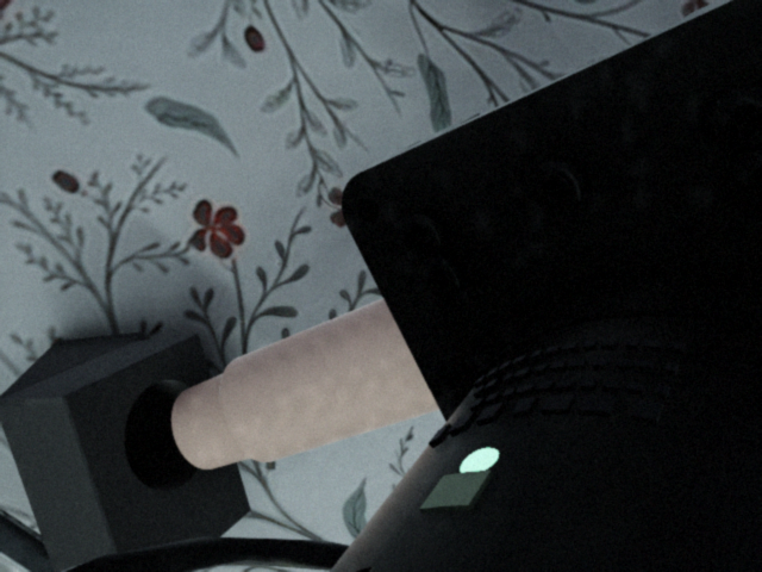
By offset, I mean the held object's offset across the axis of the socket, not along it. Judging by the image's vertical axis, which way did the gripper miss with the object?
Up
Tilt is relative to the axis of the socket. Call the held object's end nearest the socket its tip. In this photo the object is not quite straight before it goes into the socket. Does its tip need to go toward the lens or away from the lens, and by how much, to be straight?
Away from the lens, 6°
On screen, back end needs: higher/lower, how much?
Lower, 14°
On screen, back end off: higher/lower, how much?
Higher, 14°
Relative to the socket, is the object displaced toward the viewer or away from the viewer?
Away from the viewer
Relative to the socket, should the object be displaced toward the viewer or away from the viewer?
Toward the viewer
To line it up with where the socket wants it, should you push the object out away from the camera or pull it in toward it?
Pull in
